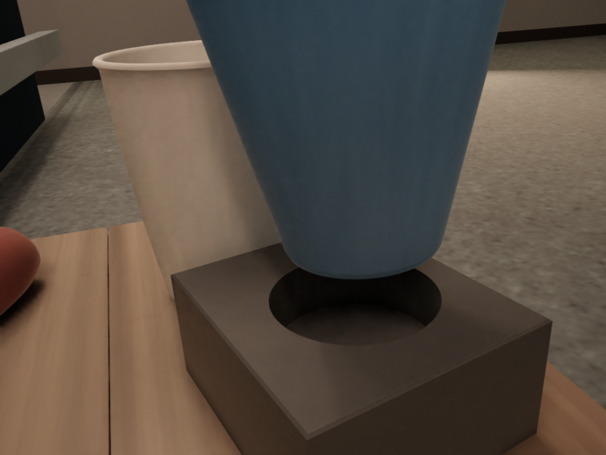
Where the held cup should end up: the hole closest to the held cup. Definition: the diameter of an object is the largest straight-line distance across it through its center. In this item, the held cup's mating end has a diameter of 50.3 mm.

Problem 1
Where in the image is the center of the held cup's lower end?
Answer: (362, 245)

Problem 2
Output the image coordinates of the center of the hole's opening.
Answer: (353, 294)

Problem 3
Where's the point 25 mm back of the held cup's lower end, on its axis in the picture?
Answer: (356, 157)

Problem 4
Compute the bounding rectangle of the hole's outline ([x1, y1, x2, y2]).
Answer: [268, 256, 441, 344]

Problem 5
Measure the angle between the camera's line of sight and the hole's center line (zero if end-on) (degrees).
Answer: 59.6

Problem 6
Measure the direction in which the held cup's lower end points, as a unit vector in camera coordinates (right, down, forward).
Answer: [0.10, 0.91, 0.39]

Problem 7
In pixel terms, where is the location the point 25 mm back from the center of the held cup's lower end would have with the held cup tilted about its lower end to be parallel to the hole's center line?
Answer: (361, 157)

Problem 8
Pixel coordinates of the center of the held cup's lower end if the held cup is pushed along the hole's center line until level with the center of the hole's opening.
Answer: (363, 306)

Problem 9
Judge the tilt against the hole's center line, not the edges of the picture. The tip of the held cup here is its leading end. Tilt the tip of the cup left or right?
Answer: Left

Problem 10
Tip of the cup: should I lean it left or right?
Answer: Left.

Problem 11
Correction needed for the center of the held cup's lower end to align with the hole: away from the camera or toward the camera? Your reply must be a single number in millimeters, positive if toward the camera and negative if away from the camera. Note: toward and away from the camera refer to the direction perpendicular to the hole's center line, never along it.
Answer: -7

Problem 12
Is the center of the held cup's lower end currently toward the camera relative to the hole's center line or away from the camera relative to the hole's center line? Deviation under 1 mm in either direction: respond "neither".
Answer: toward

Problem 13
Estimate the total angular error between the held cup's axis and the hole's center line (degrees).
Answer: 2.8
